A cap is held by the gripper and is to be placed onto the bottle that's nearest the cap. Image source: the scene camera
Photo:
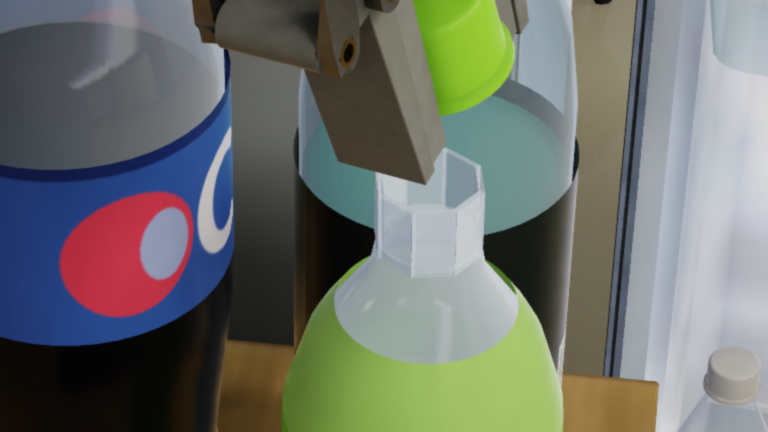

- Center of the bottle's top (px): x=430, y=180
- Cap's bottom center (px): x=443, y=64
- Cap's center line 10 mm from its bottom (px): x=433, y=32
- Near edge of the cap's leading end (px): x=443, y=115
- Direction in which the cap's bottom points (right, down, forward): [0.23, 0.67, 0.71]
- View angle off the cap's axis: 48 degrees
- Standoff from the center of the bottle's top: 38.2 mm
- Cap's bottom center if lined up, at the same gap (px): x=434, y=47
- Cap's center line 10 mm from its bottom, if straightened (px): x=444, y=27
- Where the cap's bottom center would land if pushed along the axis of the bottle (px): x=438, y=197

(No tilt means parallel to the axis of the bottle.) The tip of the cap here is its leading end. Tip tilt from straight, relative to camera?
9° away from the camera.

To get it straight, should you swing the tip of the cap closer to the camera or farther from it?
closer

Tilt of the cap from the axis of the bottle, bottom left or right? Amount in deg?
14 degrees right

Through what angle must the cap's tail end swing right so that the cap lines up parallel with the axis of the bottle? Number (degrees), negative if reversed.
14

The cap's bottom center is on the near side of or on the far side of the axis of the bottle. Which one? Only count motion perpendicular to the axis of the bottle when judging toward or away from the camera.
Near side

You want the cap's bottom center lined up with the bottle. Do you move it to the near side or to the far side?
Far side
